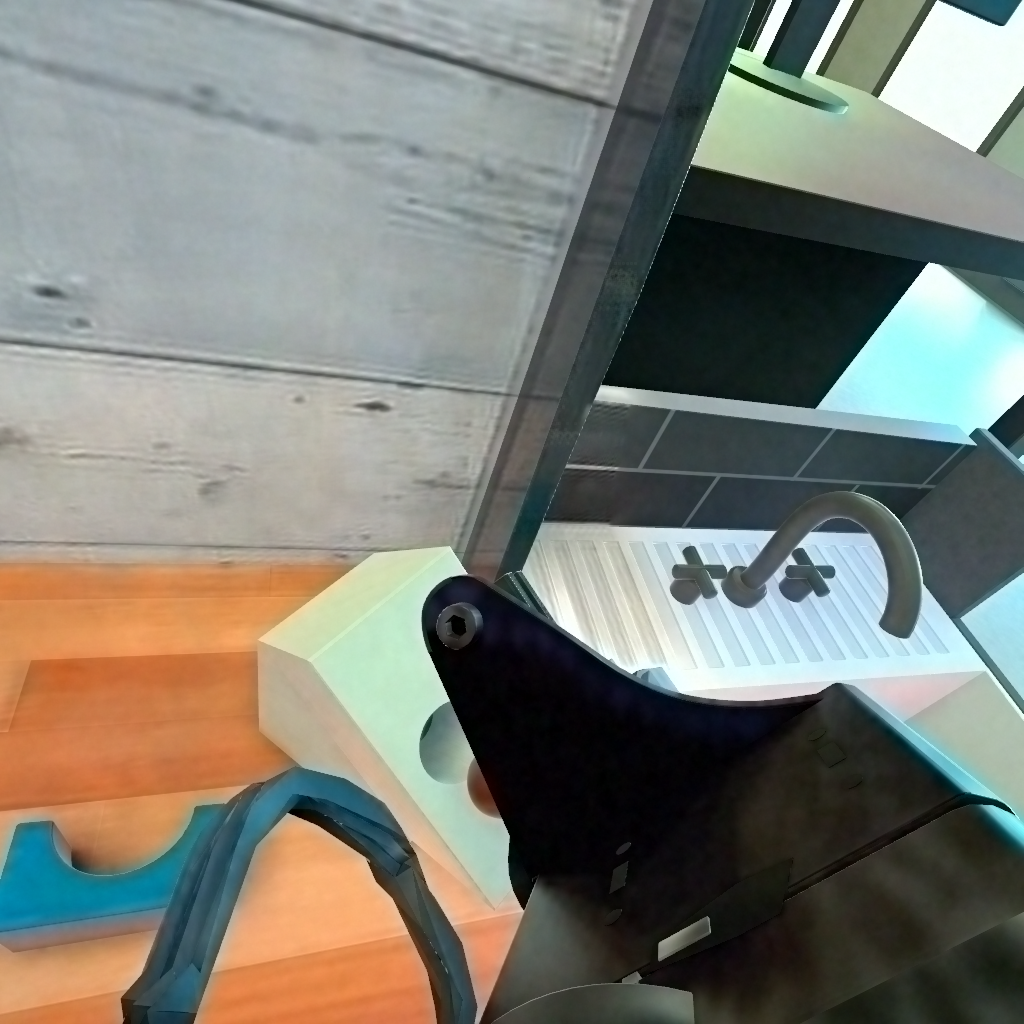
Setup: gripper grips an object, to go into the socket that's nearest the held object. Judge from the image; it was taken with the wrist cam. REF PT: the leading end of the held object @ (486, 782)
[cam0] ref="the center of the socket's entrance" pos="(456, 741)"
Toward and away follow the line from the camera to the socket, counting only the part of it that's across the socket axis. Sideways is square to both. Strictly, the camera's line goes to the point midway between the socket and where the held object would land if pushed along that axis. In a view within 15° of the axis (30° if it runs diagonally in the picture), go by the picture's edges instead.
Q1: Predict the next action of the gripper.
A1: Swing the object's rear end 22.9° down in the image and 5.6° closer to the camera, pivoting on its leading end. Move the object 6 mm up in the image and 6 mm closer to the camera. Then guide it straight in.
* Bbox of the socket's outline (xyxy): [419, 699, 491, 784]
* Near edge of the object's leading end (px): (464, 770)
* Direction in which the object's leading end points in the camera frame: [-0.73, 0.36, 0.59]
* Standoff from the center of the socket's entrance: 13 mm
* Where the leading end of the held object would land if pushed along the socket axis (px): (462, 769)
